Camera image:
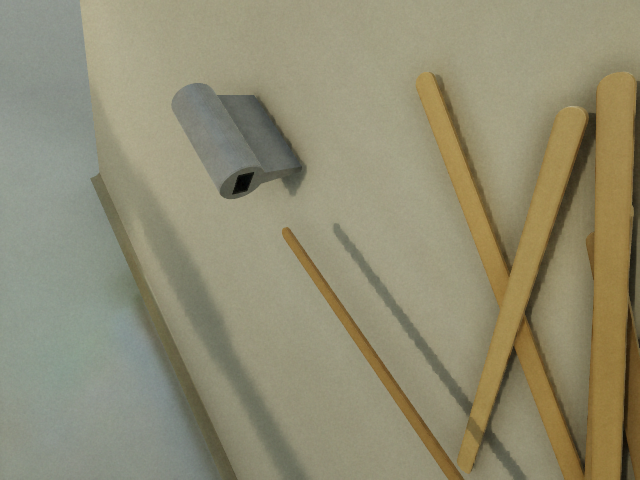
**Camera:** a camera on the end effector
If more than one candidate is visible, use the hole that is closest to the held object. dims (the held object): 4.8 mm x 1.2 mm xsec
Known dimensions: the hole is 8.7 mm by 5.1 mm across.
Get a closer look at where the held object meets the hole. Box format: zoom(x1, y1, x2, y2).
zoom(190, 120, 380, 310)
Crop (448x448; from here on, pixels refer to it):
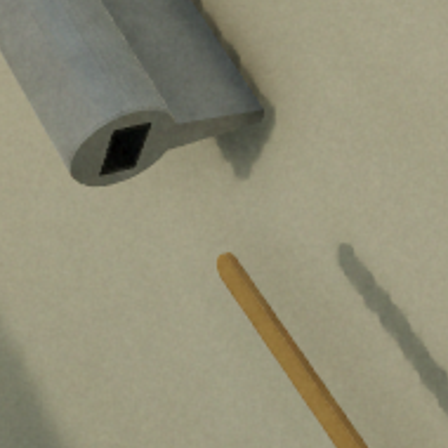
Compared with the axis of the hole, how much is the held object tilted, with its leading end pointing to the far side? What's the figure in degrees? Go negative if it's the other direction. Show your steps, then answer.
Leading end at (220, 256)
20 mm back along its center line: (301, 373)
If it were straight, that would be at (295, 379)
The difference has a component of 1.5 px to the near side
At about 1.5 px/mm, that's 1.5 / 1.5 = 1.0 mm
Its back end leans asin(1.0 / 20) = 3° that way, so its leading end points to the far side
=> 3
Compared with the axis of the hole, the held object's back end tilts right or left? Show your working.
Leading end at (220, 256)
20 mm back along its center line: (301, 373)
If it were straight, that would be at (295, 379)
The difference has a component of 7.4 px right
At about 7.69 px/mm, that's 7.4 / 7.69 = 1.0 mm
Its back end leans asin(1.0 / 20) = 3° that way, so its leading end points left
=> Right
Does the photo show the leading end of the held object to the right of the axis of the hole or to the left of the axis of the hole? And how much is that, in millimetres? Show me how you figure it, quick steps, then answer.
Leading end at (220, 256), hole at (124, 149)
Gap along the axis ≈ 22.1 mm
Pushed straight in, it lands at (145, 134)
Its miss has a component of 25.9 px right
Scale that way ≈ 6.93 px/mm
Offset = 25.9 / 6.93 = 3.7 mm
=> Right, 3.7 mm
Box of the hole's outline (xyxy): [102, 127, 147, 171]
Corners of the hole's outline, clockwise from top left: (115, 133), (147, 127), (133, 164), (102, 171)
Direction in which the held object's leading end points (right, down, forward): [-0.55, -0.77, 0.32]
